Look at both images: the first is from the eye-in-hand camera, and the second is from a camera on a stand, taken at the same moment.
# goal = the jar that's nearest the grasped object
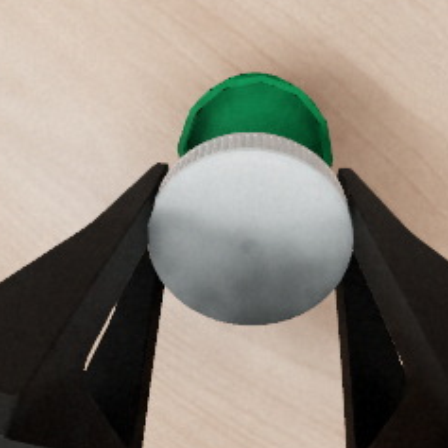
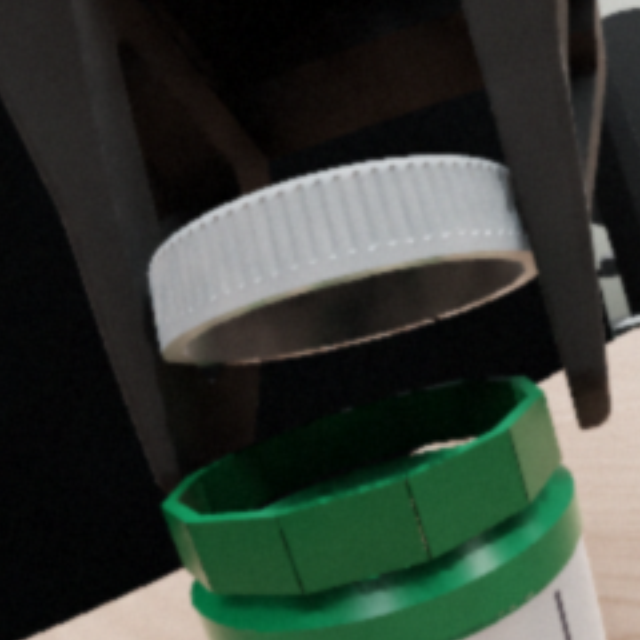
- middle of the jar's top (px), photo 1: (255,155)
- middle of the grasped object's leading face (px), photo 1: (250,225)
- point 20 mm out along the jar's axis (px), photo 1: (255,170)
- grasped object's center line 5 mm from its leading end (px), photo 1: (250,237)
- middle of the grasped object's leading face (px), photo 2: (356,316)
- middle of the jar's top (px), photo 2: (350,439)
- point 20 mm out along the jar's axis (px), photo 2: (280,224)
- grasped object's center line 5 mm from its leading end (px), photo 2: (344,271)
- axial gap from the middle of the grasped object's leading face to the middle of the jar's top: 10 mm
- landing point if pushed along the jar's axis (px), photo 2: (383,403)
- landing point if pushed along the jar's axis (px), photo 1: (250,213)

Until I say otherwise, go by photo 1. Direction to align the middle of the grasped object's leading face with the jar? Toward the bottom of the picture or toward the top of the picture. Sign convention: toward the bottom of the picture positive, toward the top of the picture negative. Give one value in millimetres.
-13

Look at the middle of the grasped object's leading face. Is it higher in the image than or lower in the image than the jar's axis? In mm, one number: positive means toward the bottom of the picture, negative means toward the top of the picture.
13

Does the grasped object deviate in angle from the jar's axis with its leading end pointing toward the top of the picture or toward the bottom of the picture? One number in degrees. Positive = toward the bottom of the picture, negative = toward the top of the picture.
-13

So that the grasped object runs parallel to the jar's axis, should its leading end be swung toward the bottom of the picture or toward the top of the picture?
down
